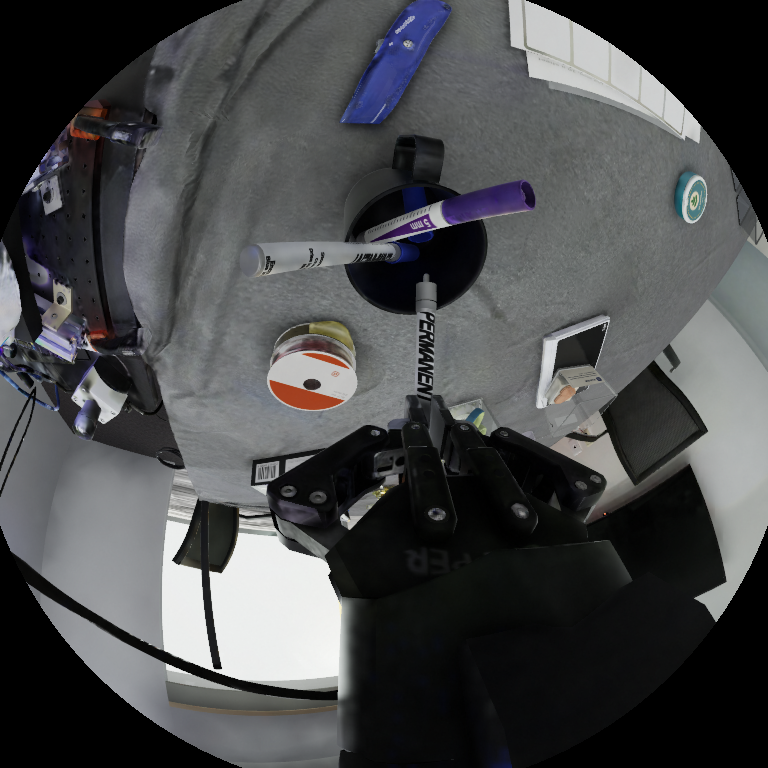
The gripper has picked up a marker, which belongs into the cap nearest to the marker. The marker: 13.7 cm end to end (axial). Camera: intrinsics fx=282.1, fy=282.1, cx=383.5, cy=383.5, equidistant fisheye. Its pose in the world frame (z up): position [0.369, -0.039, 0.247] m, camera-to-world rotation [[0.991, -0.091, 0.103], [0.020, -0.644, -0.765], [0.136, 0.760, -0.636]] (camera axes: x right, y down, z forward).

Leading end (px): (426, 273)
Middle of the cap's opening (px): (420, 237)
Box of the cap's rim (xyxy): [410, 231, 431, 241]
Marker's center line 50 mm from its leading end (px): (425, 351)
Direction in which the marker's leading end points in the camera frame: [0.04, -1.00, -0.03]
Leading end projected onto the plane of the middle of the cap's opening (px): (421, 238)
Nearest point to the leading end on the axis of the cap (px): (425, 272)
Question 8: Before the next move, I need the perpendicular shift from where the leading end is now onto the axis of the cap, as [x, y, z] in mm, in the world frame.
[-0.7, 1.1, 1.0]
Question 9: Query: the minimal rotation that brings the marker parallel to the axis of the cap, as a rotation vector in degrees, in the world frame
[-1, 5, 5]
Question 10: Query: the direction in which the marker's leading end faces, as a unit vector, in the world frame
[0.13, 0.67, -0.74]
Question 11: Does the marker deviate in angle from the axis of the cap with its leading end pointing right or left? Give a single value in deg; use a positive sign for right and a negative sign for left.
7
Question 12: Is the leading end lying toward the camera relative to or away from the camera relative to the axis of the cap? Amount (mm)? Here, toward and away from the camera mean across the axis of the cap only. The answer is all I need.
Away, 2 mm
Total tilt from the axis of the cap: 7°
